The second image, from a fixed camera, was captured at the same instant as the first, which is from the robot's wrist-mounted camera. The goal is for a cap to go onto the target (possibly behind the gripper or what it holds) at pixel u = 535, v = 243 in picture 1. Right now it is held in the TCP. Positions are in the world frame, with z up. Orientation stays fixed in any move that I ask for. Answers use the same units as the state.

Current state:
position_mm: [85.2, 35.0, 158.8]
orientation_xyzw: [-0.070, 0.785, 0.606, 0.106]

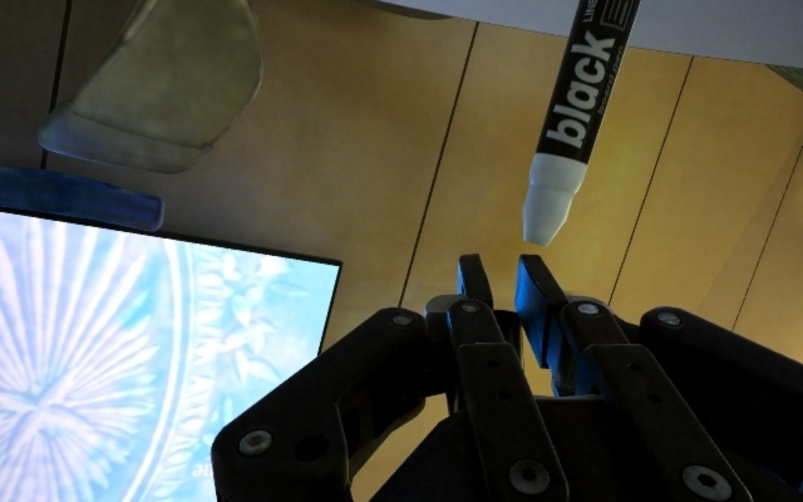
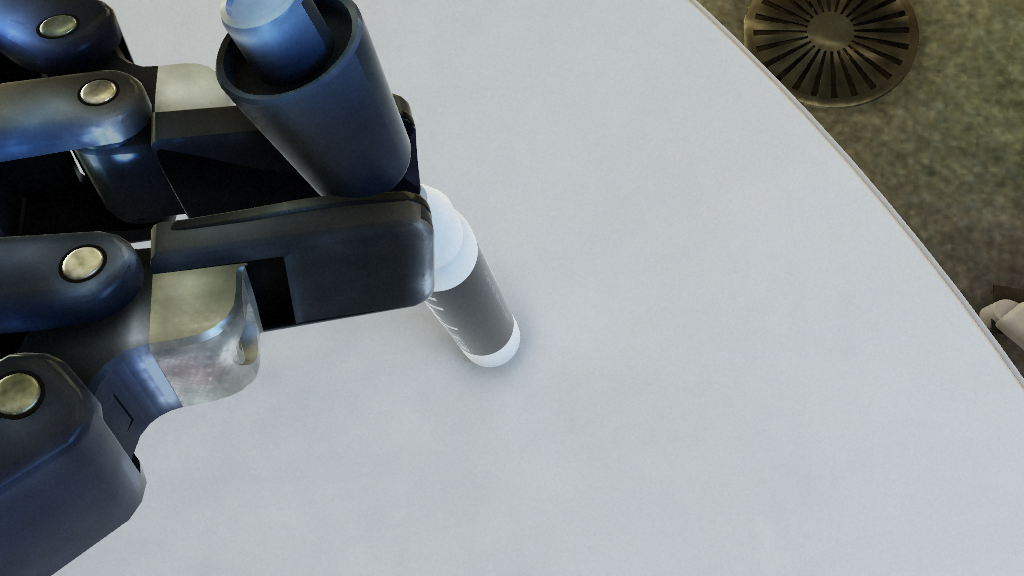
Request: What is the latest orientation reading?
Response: [-0.070, 0.785, 0.606, 0.106]
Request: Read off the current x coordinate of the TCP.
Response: 85.2
